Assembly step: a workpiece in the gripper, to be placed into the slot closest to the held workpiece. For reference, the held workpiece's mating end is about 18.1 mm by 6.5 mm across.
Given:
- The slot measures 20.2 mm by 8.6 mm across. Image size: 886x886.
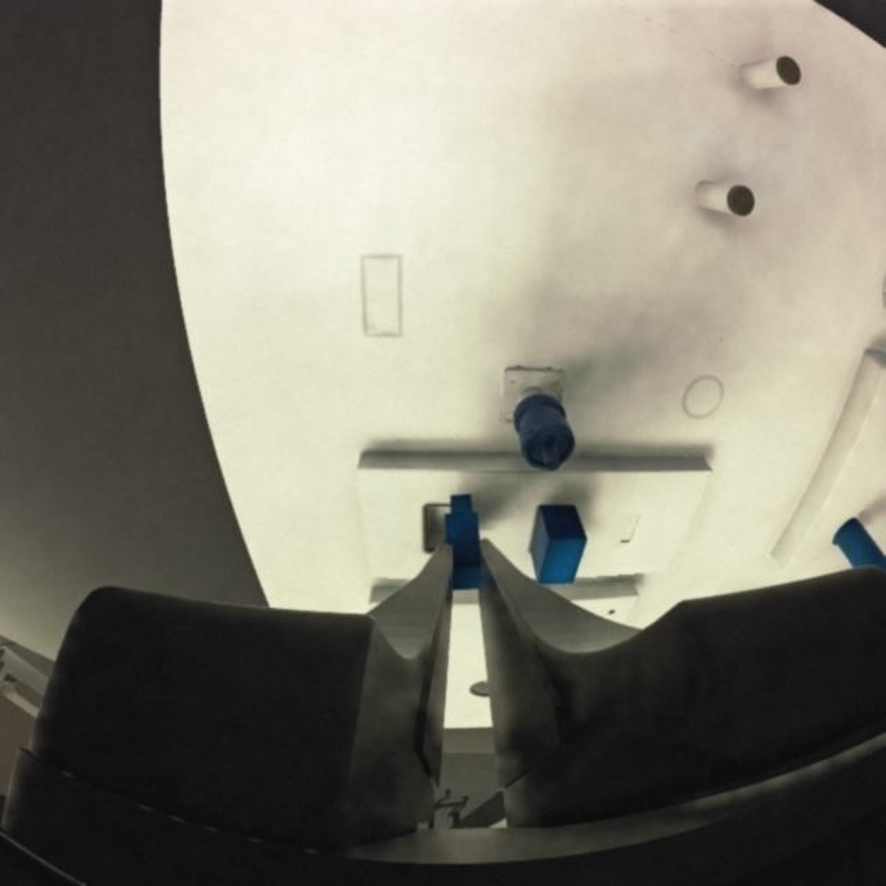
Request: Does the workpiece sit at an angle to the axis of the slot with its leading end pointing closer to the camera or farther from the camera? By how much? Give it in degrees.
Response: 1° farther
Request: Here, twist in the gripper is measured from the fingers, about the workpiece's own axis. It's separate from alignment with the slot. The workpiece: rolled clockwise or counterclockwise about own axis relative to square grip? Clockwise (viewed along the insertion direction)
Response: counterclockwise
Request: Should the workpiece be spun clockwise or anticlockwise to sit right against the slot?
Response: clockwise
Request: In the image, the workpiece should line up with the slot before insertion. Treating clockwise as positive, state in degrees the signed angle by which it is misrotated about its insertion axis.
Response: -8°
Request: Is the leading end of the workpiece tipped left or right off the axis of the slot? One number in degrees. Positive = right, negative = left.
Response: 1
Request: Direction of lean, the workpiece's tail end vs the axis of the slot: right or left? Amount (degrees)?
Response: 1° left
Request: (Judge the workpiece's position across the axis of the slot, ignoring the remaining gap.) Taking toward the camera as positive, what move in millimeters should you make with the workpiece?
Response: -6.3 mm
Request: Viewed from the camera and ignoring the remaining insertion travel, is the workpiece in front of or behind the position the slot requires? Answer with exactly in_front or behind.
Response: in_front
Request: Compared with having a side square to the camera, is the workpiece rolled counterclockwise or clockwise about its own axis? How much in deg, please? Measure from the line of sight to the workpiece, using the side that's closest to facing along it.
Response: 3° counterclockwise
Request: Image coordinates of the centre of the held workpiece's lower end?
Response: (463, 515)
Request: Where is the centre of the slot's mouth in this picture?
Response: (440, 530)
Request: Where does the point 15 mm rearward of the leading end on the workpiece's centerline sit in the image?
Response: (464, 550)
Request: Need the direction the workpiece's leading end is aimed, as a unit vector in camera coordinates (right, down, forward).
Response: [0.01, -0.54, 0.84]
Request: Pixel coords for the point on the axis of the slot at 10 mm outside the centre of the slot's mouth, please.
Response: (440, 552)
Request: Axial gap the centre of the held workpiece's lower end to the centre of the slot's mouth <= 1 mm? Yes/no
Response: yes
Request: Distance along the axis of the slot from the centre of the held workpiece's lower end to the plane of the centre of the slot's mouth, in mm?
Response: 0.3 mm
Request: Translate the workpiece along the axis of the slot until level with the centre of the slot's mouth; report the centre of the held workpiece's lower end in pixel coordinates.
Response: (463, 515)
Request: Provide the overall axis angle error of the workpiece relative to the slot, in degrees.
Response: 1
